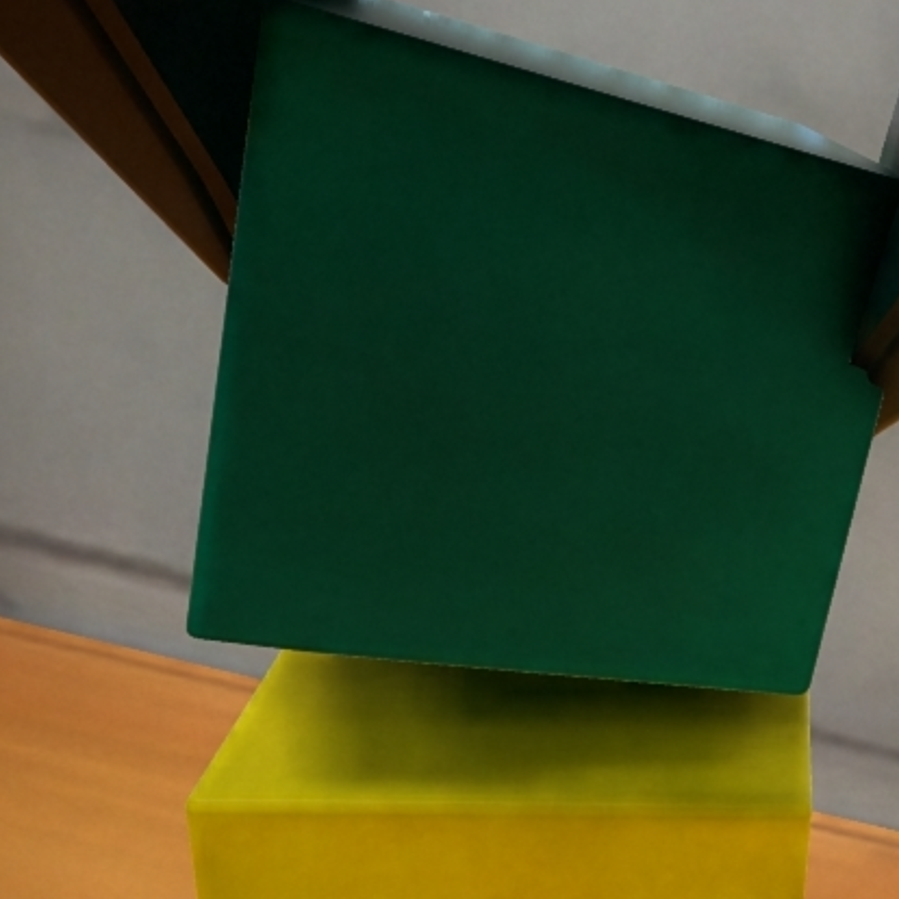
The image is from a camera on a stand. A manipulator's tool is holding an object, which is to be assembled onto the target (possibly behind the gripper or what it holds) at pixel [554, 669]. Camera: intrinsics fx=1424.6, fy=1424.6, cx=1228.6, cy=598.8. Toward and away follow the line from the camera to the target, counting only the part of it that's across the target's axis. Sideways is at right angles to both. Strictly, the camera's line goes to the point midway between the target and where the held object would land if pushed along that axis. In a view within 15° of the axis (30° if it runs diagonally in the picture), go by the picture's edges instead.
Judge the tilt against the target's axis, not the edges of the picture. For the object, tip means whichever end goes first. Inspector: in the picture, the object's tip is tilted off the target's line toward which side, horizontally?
Left

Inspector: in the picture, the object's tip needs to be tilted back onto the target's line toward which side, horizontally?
Right

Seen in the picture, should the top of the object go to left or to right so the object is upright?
left

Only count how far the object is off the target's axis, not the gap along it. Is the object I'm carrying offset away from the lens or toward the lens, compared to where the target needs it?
It's offset away from the lens.

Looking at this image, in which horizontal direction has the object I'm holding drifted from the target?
To the left.

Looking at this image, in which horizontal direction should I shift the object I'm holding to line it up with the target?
To the right.

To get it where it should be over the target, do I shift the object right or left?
right

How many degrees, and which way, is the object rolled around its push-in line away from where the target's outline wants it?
11.1° counterclockwise.

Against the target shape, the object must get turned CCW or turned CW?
CW

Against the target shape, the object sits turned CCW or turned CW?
CCW

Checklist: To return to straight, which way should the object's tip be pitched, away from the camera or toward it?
The tip should be pitched 5.1° away from the camera.

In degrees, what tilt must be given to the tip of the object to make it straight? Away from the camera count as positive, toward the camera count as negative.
+5.1°

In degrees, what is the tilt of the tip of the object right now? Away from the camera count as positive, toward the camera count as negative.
-5.1°
